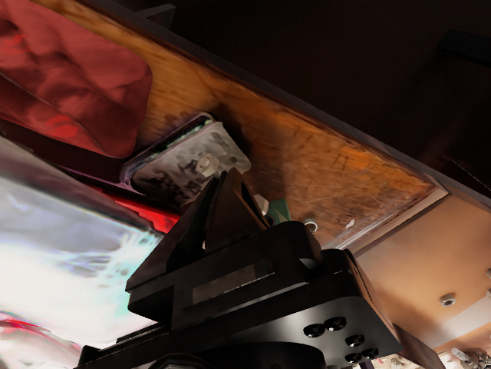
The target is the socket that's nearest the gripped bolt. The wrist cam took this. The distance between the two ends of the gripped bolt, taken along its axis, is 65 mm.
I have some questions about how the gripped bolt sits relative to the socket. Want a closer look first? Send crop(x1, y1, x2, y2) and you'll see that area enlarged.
crop(200, 160, 300, 260)
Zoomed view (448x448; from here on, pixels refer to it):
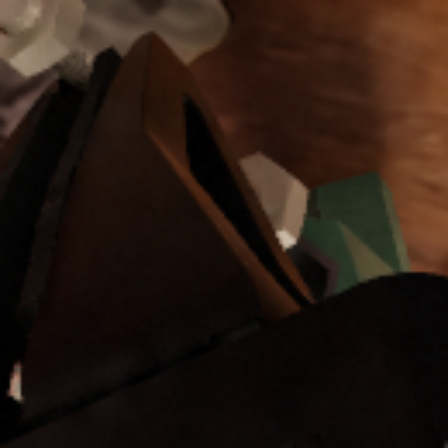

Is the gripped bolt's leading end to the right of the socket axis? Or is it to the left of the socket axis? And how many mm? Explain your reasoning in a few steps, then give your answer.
Leading end at (263, 216), socket at (282, 291)
Gap along the axis ≈ 21.9 mm
Pushed straight in, it lands at (313, 256)
Its miss has a component of 32.9 px to the right
Scale that way ≈ 5.47 px/mm
Offset = 32.9 / 5.47 = 6.0 mm
Answer: right, 6.0 mm

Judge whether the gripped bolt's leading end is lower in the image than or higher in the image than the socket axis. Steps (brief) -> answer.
Leading end at (263, 216), socket at (282, 291)
Gap along the axis ≈ 21.9 mm
Pushed straight in, it lands at (313, 256)
Its miss has a component of 30.8 px toward the top of the picture
Scale that way ≈ 5.58 px/mm
Offset = 30.8 / 5.58 = 5.5 mm
Answer: higher

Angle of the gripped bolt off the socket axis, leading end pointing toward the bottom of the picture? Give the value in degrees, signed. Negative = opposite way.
5

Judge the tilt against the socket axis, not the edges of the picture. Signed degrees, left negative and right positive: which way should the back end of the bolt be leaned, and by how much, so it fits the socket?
+4°

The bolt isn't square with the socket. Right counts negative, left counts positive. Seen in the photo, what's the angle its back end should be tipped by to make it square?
-4°
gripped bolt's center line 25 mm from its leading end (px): (184, 149)
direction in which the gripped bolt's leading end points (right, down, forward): [0.49, 0.44, 0.75]
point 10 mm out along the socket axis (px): (259, 275)
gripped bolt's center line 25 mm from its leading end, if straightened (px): (194, 160)
